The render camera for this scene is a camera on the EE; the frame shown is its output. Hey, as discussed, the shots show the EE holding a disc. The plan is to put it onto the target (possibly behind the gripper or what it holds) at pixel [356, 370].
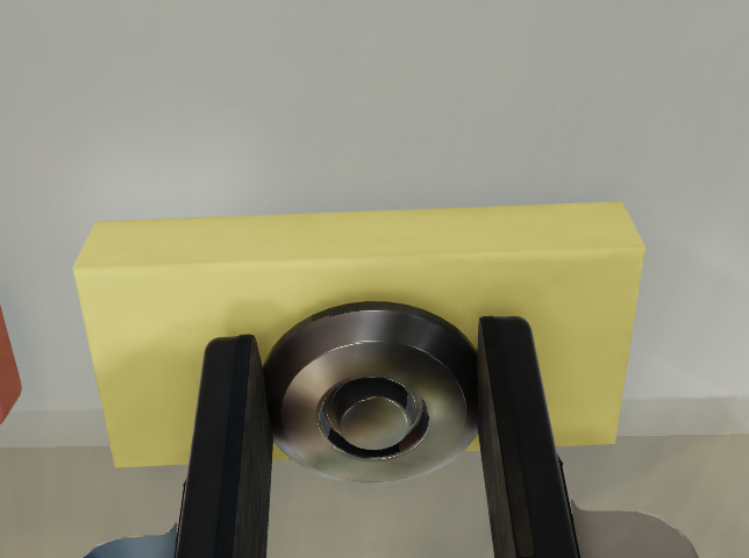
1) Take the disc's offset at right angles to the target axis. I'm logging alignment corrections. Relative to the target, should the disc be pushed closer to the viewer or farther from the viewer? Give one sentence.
It should be pushed closer to the viewer.

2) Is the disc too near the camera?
No

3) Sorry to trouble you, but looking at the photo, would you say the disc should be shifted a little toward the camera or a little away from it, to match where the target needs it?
toward

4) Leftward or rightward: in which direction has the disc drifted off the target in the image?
Rightward

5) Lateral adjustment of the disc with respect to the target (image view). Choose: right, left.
Left
